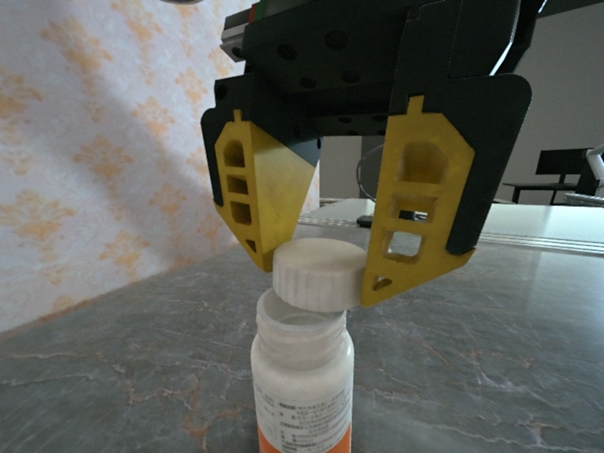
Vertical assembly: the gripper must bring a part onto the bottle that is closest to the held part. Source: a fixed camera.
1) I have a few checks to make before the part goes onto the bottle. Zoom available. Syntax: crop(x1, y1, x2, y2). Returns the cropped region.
crop(180, 210, 370, 400)
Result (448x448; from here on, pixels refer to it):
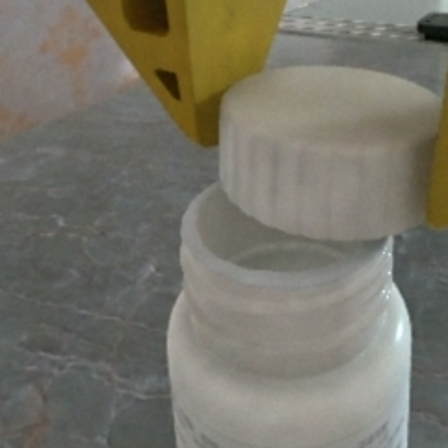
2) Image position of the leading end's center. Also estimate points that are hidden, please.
(330, 171)
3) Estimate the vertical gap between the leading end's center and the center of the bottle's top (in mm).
2.7
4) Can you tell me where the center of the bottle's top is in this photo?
(285, 211)
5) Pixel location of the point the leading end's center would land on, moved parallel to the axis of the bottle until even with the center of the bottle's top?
(330, 183)
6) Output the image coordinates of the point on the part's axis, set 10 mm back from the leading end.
(333, 122)
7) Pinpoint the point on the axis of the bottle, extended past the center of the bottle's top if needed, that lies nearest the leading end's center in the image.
(285, 197)
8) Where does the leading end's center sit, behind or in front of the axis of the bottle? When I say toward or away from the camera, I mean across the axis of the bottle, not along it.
behind
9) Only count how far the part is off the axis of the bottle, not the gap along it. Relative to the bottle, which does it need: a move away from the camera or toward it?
toward
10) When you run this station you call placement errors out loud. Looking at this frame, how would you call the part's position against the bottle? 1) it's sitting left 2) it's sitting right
2
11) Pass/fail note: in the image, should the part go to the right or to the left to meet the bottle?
To the left
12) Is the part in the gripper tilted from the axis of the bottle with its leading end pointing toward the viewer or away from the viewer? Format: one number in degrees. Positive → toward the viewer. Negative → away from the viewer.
-1.0
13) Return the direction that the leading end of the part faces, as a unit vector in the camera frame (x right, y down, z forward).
[-0.03, 0.97, 0.26]
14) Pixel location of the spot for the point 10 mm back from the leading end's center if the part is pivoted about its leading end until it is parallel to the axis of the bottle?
(330, 122)
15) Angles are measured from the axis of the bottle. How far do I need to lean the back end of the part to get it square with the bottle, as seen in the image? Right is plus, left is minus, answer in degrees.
-2.9°
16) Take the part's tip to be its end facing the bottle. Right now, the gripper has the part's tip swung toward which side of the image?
Left
